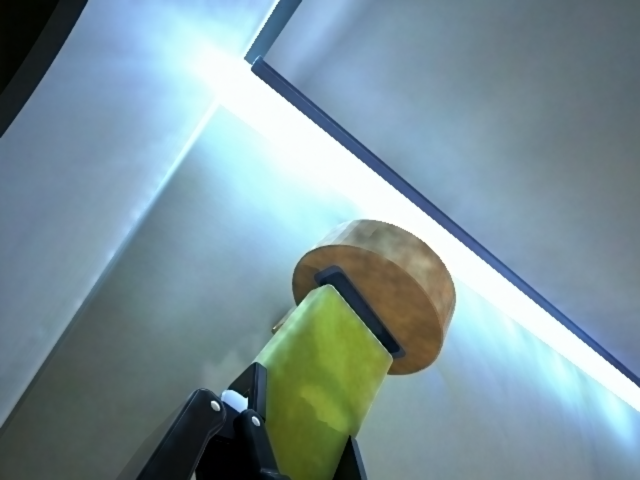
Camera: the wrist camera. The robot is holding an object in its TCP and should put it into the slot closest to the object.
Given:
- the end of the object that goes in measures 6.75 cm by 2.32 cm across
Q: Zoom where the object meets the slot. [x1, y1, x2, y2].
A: [180, 190, 460, 470]
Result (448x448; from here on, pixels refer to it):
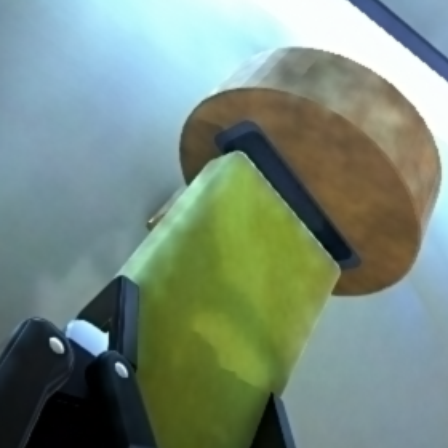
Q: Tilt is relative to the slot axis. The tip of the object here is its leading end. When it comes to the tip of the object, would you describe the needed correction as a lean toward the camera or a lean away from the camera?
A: Away
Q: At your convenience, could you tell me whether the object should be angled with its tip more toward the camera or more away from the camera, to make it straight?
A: Away
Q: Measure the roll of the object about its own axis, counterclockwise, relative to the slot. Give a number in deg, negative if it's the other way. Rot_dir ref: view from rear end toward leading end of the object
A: 0
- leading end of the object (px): [277, 212]
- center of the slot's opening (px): [286, 200]
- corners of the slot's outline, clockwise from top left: [219, 145], [256, 127], [356, 257], [313, 265]
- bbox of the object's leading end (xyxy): [212, 146, 344, 271]
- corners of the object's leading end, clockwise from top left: [212, 159], [242, 146], [344, 267], [308, 271]
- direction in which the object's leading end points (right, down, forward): [0.52, -0.55, 0.65]
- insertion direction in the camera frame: [0.50, -0.49, 0.71]
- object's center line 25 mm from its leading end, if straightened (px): [248, 256]
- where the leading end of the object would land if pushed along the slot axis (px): [285, 199]
